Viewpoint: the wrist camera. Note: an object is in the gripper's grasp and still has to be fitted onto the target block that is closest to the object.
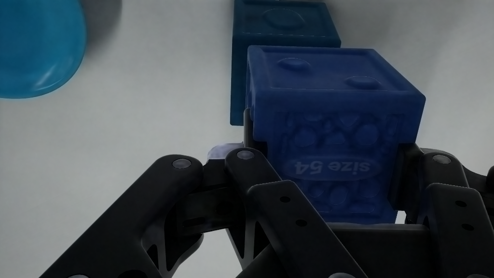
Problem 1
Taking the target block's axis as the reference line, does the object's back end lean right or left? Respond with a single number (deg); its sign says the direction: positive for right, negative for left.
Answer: 3.0

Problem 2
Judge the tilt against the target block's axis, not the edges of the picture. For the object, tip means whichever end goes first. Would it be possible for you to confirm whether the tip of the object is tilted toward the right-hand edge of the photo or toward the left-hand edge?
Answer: It is tilted toward the left-hand edge.

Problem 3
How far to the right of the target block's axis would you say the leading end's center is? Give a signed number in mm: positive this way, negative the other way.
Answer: 9.2

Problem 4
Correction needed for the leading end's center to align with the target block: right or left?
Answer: Left

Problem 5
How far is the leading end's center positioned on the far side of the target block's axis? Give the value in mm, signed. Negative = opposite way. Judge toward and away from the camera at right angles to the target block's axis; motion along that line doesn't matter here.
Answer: -9.7

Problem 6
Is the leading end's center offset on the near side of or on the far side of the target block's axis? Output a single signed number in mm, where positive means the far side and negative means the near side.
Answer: -9.7

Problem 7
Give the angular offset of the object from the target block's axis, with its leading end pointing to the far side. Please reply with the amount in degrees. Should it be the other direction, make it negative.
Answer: 8.5

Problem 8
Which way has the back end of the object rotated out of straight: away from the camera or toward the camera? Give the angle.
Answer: Toward the camera, 8.5°

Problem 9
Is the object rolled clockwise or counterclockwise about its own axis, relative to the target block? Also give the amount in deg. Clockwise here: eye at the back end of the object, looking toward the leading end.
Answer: Counterclockwise, 0.2°

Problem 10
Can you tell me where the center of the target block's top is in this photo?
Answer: (282, 86)

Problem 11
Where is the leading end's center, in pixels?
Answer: (305, 104)

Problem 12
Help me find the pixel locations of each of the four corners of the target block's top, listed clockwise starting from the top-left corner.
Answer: (232, 36), (342, 40), (325, 130), (229, 127)

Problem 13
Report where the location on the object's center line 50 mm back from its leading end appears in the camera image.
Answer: (327, 163)

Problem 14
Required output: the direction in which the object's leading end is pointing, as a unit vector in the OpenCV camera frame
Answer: [-0.03, -0.47, 0.88]

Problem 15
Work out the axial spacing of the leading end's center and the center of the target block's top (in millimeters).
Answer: 35.6 mm

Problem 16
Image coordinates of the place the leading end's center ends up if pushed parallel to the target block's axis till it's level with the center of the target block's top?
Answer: (296, 67)

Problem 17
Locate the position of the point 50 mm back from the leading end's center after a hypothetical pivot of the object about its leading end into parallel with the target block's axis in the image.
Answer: (322, 181)

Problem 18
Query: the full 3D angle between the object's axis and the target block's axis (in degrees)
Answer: 9.0°
